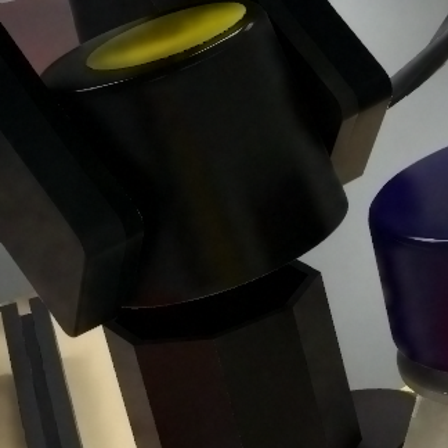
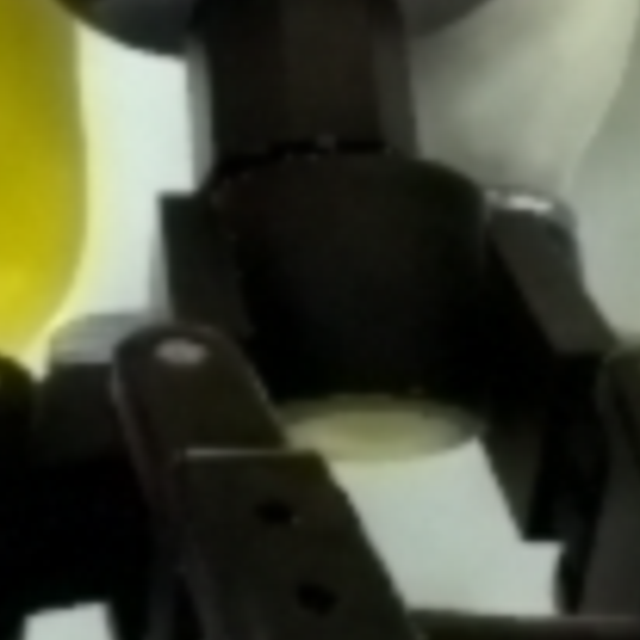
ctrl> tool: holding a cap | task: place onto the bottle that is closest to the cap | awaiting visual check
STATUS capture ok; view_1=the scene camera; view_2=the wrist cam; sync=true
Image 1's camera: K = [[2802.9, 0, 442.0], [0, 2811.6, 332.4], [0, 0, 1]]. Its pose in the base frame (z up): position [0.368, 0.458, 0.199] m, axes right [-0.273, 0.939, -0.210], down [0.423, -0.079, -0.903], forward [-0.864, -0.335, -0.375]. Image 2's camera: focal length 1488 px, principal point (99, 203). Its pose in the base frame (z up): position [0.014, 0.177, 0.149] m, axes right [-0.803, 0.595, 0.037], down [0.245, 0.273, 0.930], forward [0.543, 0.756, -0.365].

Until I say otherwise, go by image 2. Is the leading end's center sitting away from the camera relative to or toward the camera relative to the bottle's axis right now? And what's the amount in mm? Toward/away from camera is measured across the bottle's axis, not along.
toward, 1 mm

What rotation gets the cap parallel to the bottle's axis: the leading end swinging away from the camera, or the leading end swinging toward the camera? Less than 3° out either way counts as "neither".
toward
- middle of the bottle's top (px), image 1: (211, 297)
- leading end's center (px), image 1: (221, 247)
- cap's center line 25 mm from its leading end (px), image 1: (150, 52)
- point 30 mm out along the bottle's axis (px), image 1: (147, 58)
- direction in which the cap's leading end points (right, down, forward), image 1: [0.30, 0.88, 0.36]
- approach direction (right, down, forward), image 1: [0.21, 0.90, 0.38]
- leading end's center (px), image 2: (344, 212)
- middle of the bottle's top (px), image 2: (306, 181)
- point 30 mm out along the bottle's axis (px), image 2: (330, 432)
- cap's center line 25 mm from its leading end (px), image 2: (353, 421)
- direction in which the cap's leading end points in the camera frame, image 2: [0.03, -0.91, 0.42]
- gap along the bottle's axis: 5 mm
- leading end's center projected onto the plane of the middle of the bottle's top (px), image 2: (340, 175)
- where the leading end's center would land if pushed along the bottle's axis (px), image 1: (230, 283)
